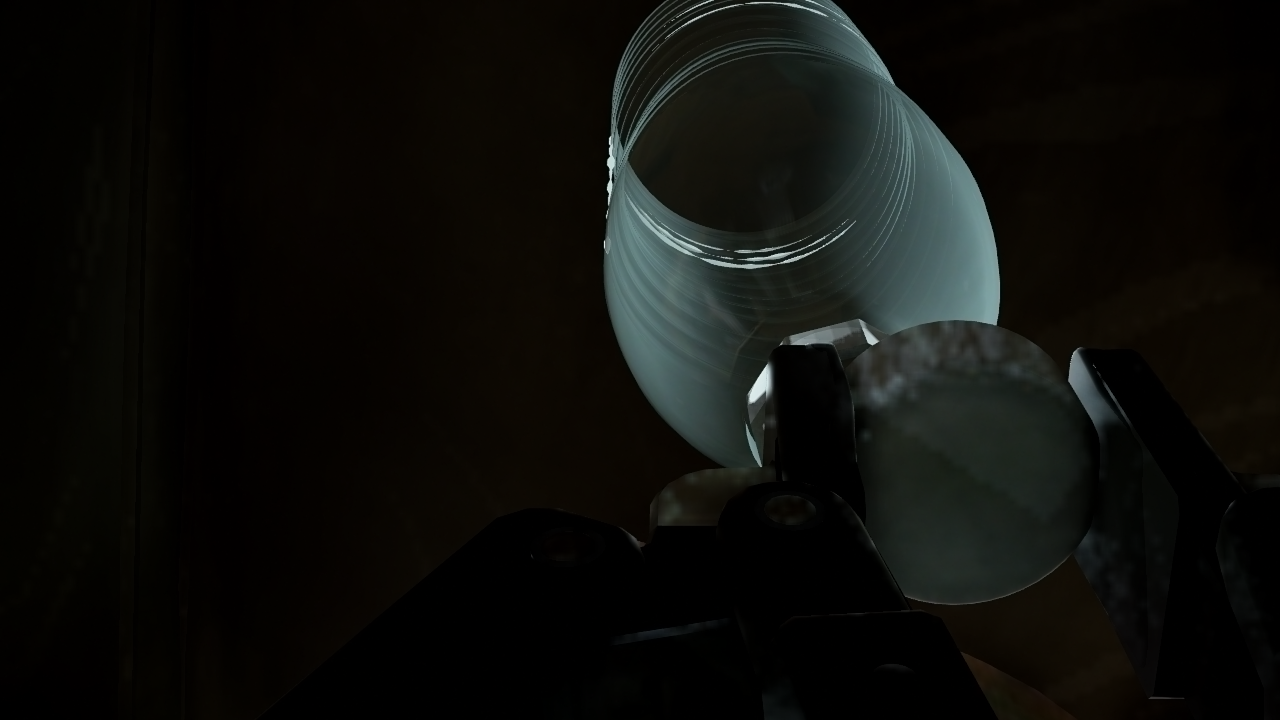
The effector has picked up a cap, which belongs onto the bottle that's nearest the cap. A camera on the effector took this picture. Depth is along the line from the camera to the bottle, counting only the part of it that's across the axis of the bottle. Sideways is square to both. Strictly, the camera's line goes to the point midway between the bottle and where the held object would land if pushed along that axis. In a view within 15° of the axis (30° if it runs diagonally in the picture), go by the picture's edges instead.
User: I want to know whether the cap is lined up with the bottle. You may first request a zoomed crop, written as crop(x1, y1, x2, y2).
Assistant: crop(730, 120, 1270, 660)
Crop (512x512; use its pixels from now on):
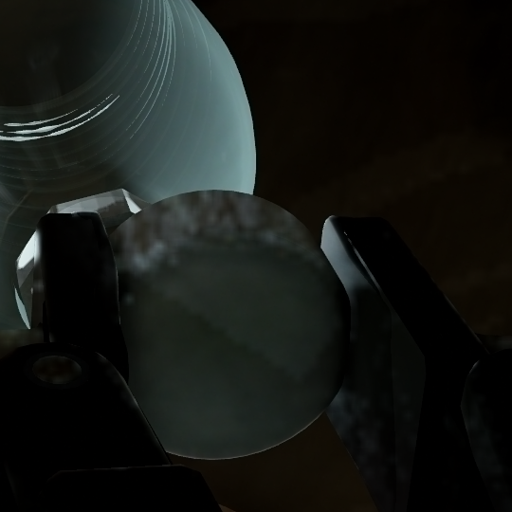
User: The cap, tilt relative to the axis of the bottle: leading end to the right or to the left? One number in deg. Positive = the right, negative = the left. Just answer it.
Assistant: 1
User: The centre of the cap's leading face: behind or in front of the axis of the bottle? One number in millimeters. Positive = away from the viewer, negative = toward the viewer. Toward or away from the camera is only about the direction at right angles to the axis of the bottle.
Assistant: -3
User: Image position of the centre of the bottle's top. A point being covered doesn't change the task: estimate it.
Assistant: (113, 299)
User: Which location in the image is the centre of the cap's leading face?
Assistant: (204, 304)
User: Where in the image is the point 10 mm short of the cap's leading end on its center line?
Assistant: (220, 344)
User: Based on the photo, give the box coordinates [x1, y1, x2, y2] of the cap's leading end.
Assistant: [79, 188, 331, 411]
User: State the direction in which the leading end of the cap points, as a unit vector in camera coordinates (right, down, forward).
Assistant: [0.02, -0.40, 0.91]
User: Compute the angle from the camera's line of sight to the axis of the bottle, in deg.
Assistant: 26
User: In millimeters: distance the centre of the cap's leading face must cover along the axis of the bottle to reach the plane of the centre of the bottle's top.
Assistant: 16 mm
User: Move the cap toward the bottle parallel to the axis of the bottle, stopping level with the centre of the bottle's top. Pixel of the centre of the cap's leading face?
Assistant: (181, 250)
